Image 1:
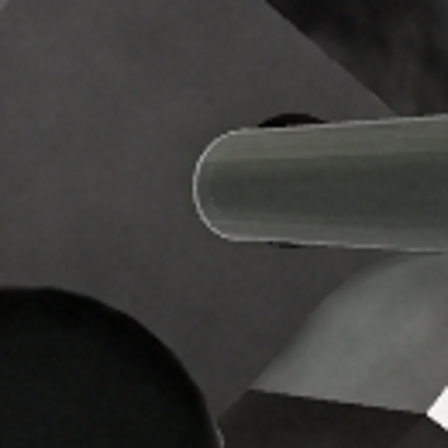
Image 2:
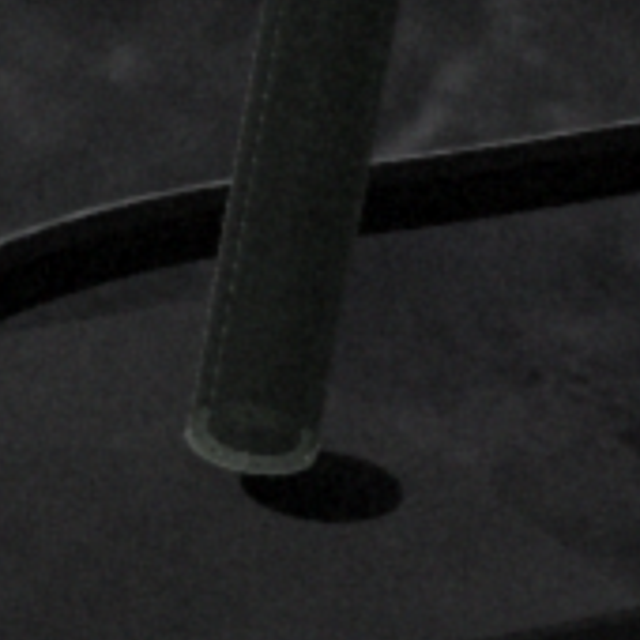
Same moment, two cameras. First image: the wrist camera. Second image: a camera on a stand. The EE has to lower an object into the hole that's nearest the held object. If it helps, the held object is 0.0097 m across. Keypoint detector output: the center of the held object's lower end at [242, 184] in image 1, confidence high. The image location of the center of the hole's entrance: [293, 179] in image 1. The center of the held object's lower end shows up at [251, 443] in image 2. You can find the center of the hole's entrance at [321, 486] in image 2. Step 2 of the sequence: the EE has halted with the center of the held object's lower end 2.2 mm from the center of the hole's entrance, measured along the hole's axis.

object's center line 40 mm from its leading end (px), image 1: [423, 183]
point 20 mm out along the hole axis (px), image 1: [362, 179]
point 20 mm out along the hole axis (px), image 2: [349, 237]
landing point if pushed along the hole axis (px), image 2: [248, 470]
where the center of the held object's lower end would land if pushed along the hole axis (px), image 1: [236, 184]

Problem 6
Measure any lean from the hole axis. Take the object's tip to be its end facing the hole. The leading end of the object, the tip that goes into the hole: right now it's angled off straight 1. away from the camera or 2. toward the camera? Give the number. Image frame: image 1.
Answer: 2

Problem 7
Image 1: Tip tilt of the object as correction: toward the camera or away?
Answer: As correction, the tip should be tilted 4° away from the camera.

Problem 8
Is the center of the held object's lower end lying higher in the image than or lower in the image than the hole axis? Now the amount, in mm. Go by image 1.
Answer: lower, 0.4 mm

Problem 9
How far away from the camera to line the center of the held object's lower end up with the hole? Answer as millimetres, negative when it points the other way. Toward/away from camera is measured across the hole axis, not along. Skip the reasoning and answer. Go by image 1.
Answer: 5.6

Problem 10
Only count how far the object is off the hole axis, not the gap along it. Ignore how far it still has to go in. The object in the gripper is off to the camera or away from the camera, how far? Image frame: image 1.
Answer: To the camera, 5.6 mm.

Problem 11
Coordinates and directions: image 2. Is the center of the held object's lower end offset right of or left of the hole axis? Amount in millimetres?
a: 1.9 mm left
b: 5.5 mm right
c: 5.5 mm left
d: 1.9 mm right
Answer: c

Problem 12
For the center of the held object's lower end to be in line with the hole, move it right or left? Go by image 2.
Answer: right
